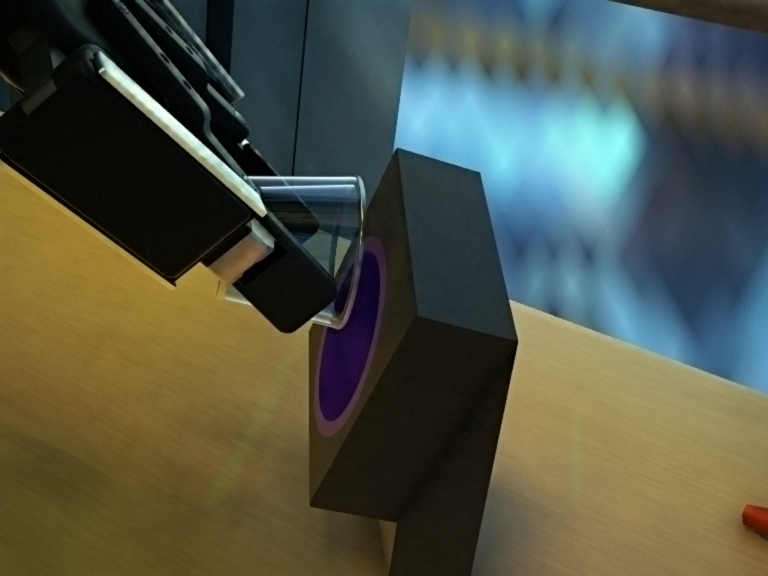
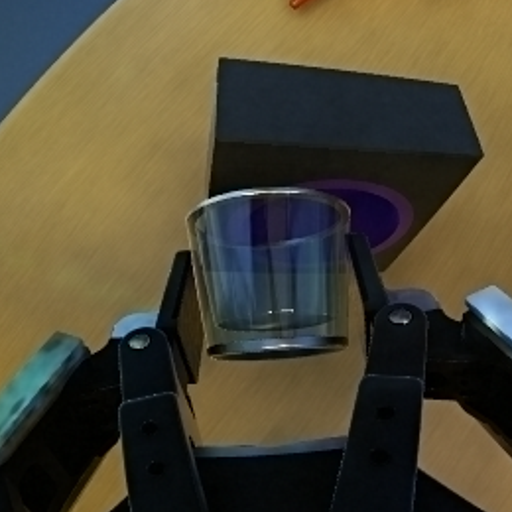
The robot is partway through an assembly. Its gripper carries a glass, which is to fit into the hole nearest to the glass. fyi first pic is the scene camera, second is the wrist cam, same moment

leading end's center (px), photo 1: (348, 252)
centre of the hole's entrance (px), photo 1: (347, 335)
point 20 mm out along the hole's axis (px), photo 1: (286, 320)
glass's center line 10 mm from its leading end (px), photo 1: (317, 248)
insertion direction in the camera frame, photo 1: [0.93, 0.24, 0.29]
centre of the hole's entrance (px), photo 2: (320, 231)
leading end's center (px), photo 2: (268, 220)
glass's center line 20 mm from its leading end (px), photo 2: (272, 285)
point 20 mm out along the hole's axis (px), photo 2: (327, 285)
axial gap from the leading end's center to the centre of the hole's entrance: 0.5 cm
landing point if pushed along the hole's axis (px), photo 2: (267, 205)
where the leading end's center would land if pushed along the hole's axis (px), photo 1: (362, 256)

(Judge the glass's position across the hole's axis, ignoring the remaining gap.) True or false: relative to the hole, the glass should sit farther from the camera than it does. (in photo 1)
False

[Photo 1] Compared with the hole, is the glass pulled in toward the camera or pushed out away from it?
Pushed out

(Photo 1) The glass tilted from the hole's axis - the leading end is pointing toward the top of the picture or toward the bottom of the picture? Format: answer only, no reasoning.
up

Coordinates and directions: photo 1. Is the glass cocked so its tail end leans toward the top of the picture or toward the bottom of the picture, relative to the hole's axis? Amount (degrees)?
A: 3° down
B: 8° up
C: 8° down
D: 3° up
C

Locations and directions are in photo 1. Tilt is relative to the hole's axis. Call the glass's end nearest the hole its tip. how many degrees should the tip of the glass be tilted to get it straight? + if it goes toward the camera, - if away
-4°
